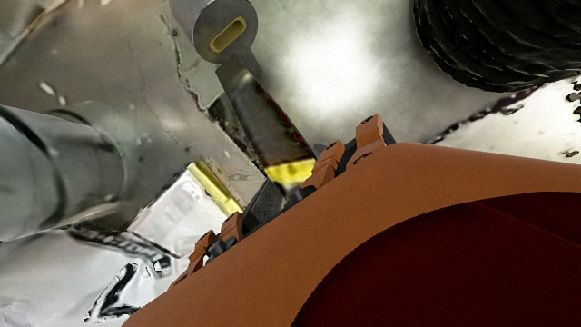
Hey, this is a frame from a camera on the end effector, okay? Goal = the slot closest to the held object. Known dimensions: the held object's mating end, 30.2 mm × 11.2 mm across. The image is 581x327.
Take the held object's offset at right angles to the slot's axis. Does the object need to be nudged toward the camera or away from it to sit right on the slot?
Toward it
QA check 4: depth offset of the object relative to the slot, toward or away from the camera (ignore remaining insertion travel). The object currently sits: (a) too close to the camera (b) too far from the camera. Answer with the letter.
b
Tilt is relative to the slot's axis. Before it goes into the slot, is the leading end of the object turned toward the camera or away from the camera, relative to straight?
away
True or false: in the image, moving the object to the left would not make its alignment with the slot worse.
False
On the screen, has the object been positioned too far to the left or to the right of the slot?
It has been positioned too far to the left.
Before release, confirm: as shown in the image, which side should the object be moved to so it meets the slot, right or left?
Right
